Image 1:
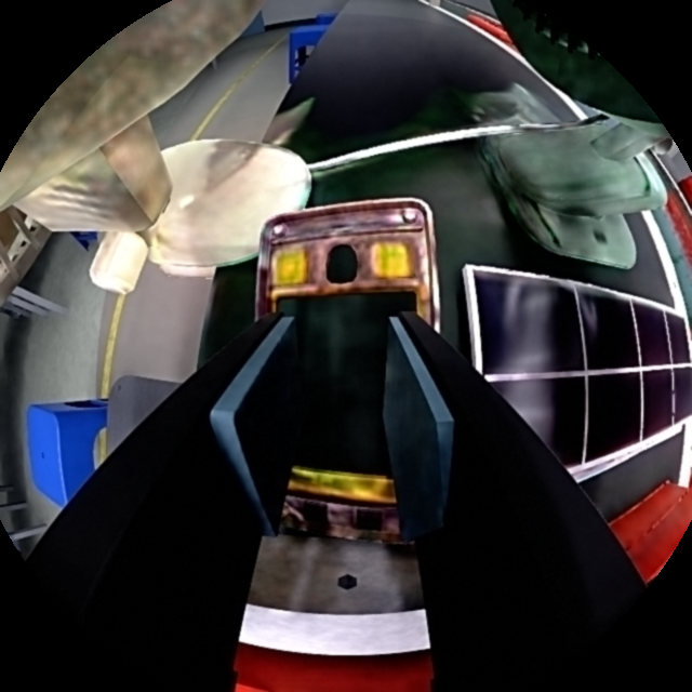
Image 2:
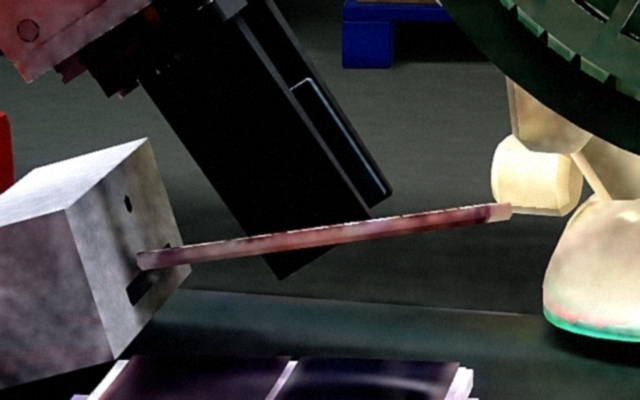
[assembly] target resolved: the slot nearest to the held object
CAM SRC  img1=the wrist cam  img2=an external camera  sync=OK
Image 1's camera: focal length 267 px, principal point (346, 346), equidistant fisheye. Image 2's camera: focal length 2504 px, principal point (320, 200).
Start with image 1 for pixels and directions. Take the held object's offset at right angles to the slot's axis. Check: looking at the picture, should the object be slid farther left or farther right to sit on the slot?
Farther right
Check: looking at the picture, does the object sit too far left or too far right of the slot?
Too far left
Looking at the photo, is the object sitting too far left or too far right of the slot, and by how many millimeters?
Too far left, 1.9 mm
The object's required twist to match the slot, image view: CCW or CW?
CCW
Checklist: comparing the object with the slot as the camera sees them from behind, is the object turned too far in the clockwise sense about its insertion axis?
Yes
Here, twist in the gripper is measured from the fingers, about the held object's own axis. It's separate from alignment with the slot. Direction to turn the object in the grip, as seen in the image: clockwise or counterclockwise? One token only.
counterclockwise
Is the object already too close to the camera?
Yes
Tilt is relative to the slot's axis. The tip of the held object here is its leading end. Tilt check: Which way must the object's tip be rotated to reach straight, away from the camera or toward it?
The tip must be rotated 6.9° away from the camera.
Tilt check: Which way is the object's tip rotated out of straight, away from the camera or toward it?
The tip is rotated 6.9° toward the camera.
